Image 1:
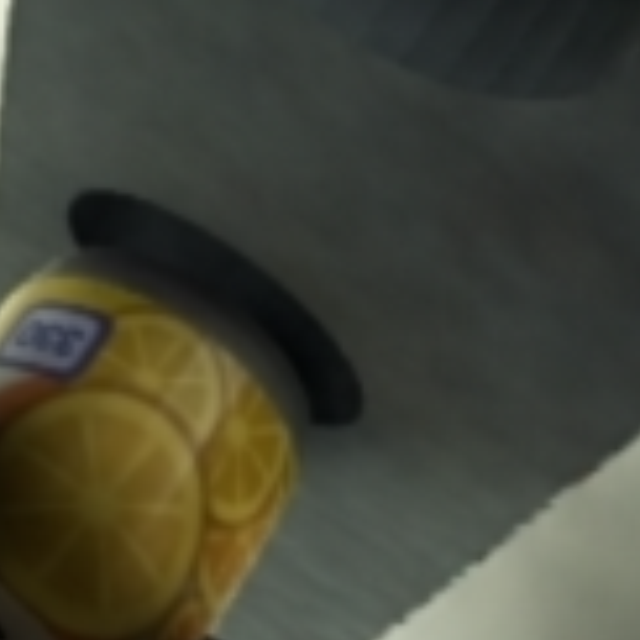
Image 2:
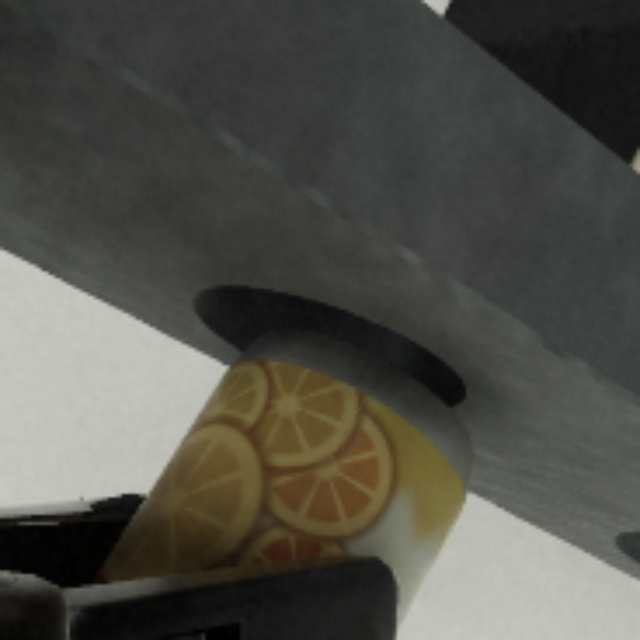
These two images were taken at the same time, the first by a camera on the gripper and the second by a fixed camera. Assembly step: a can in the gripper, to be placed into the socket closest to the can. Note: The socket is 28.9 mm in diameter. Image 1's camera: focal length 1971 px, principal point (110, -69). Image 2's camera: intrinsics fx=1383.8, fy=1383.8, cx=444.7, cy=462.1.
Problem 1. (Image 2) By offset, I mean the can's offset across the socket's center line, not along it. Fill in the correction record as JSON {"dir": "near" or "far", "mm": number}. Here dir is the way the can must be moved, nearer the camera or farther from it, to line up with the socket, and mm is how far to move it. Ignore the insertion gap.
{"dir": "near", "mm": 4}

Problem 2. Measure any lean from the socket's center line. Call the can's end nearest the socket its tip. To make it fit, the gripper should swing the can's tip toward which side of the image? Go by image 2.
Left

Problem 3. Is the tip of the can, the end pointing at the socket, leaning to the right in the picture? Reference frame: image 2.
Yes

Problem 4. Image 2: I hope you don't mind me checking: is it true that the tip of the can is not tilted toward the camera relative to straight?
Yes

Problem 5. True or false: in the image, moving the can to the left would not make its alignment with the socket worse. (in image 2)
True

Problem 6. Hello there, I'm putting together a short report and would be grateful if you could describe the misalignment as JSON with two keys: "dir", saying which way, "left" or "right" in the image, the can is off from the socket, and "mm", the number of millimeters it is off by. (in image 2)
{"dir": "right", "mm": 5}

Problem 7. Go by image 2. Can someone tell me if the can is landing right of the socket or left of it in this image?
It's landing right of it.
